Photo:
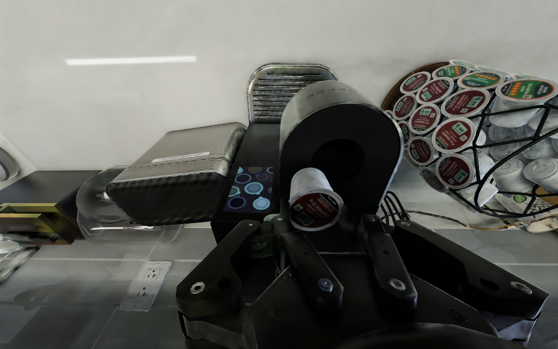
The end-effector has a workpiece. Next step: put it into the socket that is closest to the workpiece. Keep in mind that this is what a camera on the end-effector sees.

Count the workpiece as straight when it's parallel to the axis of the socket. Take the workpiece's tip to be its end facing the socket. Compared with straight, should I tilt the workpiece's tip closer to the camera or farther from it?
Closer to the camera.

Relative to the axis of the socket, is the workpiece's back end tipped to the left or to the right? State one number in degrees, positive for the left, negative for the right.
-1.5

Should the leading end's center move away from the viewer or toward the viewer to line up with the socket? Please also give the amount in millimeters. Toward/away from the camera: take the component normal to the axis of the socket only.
5.6 mm toward

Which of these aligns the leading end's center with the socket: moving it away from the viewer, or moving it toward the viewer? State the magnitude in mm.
5.6 mm toward

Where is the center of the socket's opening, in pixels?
(337, 163)

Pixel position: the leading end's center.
(308, 181)

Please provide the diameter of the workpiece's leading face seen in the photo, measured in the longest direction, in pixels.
34

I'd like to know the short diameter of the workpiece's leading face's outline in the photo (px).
27

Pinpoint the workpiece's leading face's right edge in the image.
(324, 176)

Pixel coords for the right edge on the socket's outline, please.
(365, 155)

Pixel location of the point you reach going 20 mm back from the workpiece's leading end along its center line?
(310, 193)

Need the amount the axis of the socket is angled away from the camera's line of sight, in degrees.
36.5

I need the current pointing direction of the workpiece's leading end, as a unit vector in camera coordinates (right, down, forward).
[0.02, -0.55, 0.84]

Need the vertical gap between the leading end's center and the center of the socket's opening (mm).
10.2

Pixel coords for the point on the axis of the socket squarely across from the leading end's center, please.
(339, 168)

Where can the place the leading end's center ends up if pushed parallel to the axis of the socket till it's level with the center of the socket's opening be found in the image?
(307, 175)

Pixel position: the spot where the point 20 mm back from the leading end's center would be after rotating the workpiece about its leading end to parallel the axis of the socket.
(310, 194)

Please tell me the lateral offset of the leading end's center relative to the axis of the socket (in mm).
34.1
